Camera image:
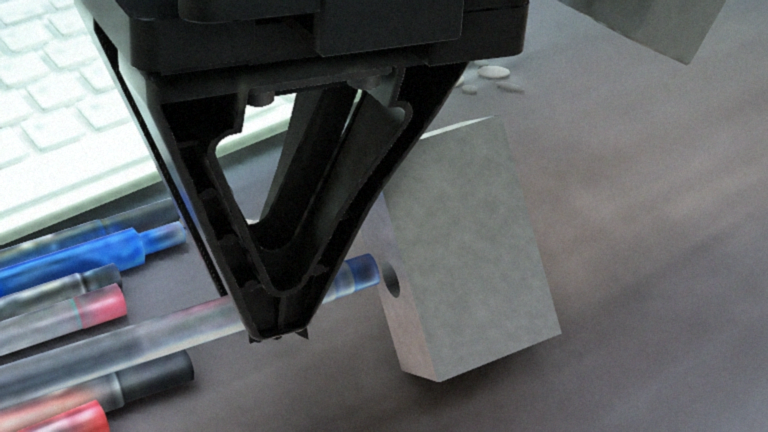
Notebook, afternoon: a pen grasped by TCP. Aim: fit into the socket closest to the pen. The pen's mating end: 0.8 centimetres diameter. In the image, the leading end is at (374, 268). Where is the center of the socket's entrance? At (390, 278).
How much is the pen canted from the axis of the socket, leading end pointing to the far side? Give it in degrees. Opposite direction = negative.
+1
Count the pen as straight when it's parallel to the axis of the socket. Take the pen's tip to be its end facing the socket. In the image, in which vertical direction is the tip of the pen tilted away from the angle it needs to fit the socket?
Down
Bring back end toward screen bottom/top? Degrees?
Toward screen bottom, 2°
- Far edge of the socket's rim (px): (384, 281)
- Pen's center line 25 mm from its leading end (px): (273, 300)
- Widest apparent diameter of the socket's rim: 40 px
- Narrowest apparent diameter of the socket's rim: 13 px
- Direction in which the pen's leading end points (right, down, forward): [0.89, -0.27, 0.37]
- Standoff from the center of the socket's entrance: 3.1 mm
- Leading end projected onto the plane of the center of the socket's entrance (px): (386, 264)
